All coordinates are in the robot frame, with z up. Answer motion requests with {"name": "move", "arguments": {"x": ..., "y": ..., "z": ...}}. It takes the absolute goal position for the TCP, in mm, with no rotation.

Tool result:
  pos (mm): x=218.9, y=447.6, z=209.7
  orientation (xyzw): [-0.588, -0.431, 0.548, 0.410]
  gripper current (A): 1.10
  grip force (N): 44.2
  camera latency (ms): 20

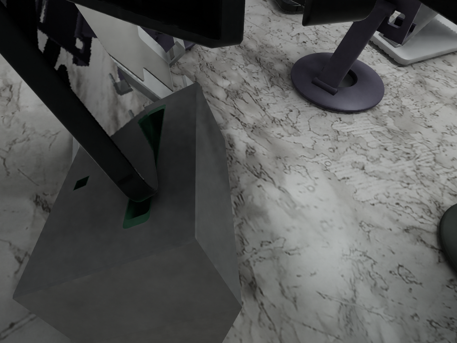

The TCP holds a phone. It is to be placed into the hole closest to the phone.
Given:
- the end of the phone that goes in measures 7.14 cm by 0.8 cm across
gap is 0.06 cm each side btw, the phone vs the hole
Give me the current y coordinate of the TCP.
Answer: 447.6 mm
